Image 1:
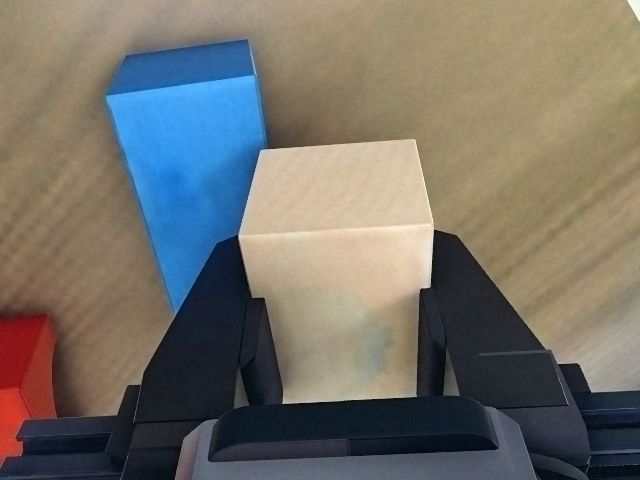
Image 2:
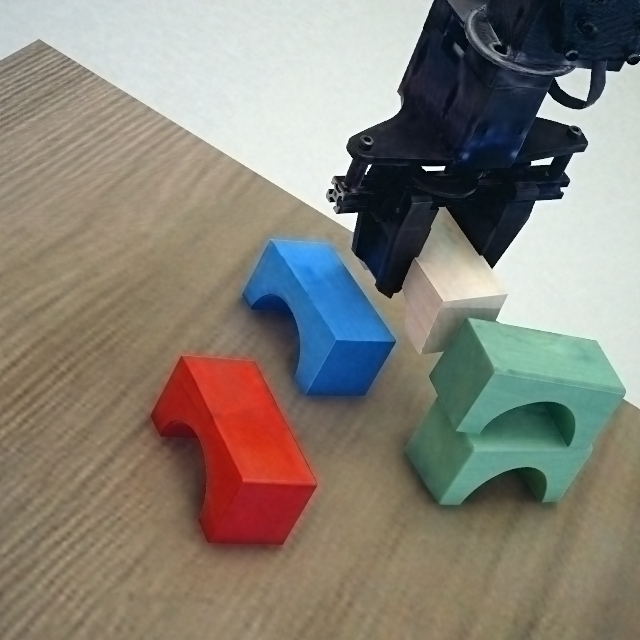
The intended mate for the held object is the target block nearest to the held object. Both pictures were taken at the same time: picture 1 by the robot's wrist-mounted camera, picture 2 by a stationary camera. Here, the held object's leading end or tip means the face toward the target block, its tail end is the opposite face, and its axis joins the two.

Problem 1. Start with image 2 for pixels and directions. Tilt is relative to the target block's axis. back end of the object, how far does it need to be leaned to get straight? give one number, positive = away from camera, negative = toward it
+10°
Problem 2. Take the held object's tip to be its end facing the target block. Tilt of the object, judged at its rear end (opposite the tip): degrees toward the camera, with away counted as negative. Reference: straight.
10°
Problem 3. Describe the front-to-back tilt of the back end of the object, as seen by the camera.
Leaning toward the camera
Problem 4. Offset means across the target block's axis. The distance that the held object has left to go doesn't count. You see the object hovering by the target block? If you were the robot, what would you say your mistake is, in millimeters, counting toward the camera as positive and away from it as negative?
-11.0 mm
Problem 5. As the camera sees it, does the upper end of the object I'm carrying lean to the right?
No
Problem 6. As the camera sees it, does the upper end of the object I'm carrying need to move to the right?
Yes
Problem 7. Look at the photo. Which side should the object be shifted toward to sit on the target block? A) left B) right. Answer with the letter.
A
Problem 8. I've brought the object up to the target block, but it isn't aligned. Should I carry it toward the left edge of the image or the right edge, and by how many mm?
The left edge, 28.8 mm
